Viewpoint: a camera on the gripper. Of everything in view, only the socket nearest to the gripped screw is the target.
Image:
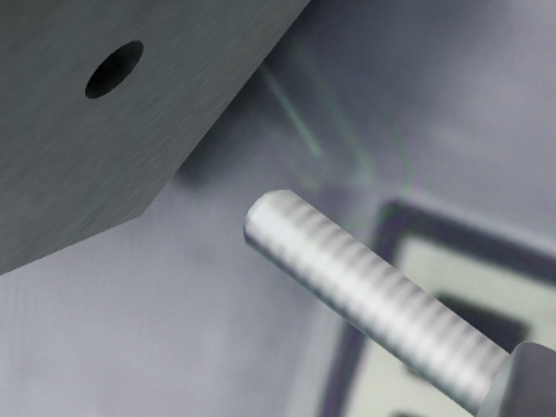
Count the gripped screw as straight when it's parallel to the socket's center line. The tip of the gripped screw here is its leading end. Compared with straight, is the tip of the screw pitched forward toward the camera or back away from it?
The tip is pitched back away from the camera.
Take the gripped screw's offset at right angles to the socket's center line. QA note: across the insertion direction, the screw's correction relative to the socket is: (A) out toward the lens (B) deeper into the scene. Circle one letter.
B
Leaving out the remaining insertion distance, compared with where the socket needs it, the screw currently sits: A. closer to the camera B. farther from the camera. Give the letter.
A
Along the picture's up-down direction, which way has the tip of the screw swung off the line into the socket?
Downward
